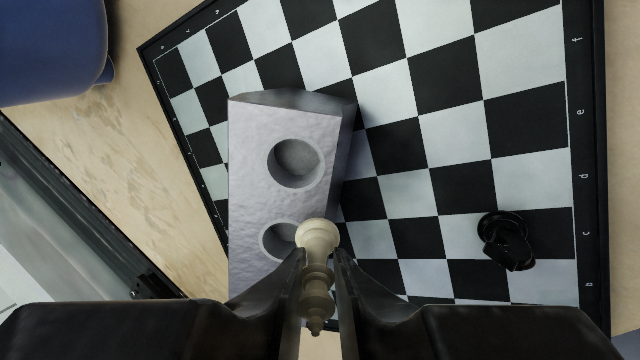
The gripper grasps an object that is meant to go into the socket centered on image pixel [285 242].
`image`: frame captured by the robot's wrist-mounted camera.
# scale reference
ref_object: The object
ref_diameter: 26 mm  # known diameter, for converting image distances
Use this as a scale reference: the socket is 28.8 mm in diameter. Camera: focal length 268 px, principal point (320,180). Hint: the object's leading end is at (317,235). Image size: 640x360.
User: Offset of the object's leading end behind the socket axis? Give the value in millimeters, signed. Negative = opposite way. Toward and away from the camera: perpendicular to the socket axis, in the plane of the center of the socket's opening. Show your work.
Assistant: Leading end at (317,235), socket at (285,242)
Gap along the axis ≈ 3.9 mm
Pushed straight in, it lands at (317,231)
Its miss has a component of 15.4 px toward the viewer
Scale that way ≈ 1.34 px/mm
Offset = 15.4 / 1.34 = 11.5 mm
Answer: -11.5
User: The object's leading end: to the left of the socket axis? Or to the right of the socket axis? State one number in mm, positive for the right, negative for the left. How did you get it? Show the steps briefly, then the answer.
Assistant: Leading end at (317,235), socket at (285,242)
Gap along the axis ≈ 3.9 mm
Pushed straight in, it lands at (317,231)
Its miss has a component of 30.3 px to the right
Scale that way ≈ 1.64 px/mm
Offset = 30.3 / 1.64 = 18.5 mm
Answer: 18.5
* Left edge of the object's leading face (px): (295,232)
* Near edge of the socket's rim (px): (288,222)
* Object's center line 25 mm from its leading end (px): (316,266)
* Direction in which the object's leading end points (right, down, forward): [0.01, -0.44, 0.90]
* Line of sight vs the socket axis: 39°
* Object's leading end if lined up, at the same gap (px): (284,246)
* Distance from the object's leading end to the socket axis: 21.8 mm
